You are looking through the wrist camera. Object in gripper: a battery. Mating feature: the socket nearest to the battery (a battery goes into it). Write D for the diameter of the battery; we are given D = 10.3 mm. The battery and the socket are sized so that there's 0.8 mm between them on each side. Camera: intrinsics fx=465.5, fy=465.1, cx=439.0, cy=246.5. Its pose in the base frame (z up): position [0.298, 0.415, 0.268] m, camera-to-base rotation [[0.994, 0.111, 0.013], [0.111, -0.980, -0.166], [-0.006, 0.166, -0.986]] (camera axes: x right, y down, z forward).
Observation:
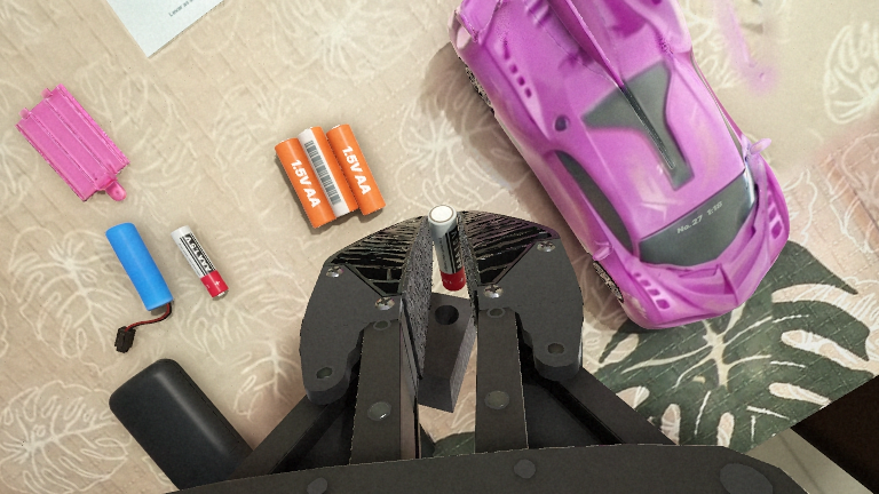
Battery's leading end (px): [454, 283]
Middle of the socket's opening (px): [446, 314]
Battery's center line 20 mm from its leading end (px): [449, 255]
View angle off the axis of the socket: 37 degrees
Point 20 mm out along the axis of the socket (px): [443, 287]
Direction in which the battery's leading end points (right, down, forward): [0.13, 0.63, 0.76]
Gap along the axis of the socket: 26 mm
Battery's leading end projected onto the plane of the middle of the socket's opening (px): [457, 319]

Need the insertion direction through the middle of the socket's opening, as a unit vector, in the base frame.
[0.16, -0.80, -0.57]

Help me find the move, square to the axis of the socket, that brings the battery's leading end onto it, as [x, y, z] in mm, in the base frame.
[-5.2, 0.8, -2.6]

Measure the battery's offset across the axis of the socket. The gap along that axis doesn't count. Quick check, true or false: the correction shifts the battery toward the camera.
False

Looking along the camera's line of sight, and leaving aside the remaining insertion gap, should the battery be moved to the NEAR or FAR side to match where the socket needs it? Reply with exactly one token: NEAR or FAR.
FAR

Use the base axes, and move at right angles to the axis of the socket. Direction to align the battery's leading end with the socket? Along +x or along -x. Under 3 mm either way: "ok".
-x

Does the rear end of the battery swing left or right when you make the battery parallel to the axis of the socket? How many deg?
4 degrees right

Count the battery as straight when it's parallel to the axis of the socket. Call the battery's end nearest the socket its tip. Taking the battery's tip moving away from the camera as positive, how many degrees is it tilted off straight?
5°
